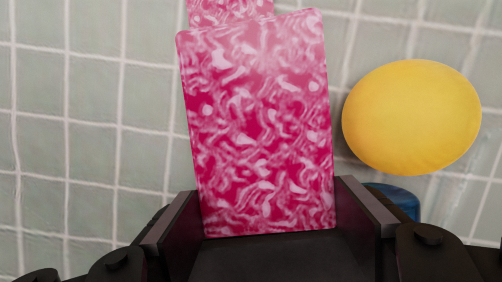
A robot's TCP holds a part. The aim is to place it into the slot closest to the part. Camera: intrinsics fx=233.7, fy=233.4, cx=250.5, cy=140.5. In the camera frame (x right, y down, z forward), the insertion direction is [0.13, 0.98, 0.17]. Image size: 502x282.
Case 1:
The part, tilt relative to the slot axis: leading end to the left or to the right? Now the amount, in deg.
left, 1.2°
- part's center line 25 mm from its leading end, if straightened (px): (262, 178)
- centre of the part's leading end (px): (270, 234)

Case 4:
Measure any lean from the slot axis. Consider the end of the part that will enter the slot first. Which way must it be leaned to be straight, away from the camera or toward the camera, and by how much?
Away from the camera, 1.7°

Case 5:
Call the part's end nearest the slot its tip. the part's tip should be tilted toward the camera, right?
no
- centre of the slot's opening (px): (252, 235)
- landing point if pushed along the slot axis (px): (270, 240)
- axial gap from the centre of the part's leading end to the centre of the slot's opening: 0.33 cm

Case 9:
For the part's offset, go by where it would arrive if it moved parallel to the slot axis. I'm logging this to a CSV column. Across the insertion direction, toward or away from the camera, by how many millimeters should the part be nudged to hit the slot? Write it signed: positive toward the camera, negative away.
-6.5

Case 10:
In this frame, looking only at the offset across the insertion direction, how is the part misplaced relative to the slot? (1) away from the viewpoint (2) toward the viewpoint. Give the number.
2

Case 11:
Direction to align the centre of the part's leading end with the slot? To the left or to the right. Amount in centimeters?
left, 0.78 cm
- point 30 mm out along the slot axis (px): (243, 172)
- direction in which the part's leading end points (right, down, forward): [0.11, 0.98, 0.14]
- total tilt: 2.1°
